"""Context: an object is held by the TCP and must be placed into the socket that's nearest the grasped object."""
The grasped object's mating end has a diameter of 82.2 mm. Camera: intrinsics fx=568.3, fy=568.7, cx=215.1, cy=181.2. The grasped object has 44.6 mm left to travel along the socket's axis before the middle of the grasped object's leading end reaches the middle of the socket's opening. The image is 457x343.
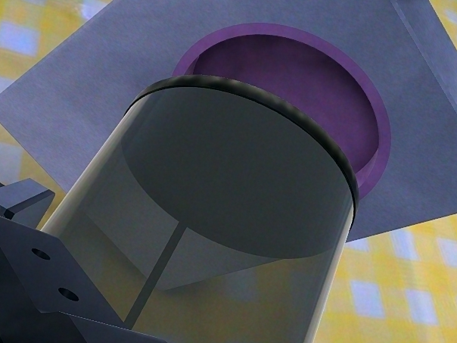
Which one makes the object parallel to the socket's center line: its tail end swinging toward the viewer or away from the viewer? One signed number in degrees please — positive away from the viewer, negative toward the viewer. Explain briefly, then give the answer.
If it were straight, the object would be seen about 44° from end-on
It's seen about 54° from end-on
Its tail end leans 54 - 44 = 10° away from the viewer, so its leading end points toward the viewer
Answer: -10
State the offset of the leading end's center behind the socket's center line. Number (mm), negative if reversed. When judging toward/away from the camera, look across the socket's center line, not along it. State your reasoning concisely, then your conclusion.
Leading end at (236, 172), socket at (271, 131)
Gap along the axis ≈ 44.6 mm
Pushed straight in, it lands at (275, 103)
Its miss has a component of 27.0 px toward the viewer
Scale that way ≈ 2.03 px/mm
Offset = 27.0 / 2.03 = 13.3 mm
Answer: -13.3
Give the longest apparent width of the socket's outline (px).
210 px
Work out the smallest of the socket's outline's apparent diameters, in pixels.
166 px
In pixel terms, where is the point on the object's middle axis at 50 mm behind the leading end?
(171, 300)
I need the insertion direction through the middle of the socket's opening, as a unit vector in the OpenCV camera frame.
[0.37, -0.62, 0.70]
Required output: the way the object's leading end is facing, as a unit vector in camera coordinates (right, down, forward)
[0.39, -0.73, 0.56]
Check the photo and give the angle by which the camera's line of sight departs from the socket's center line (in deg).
39°
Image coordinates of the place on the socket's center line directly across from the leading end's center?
(234, 202)
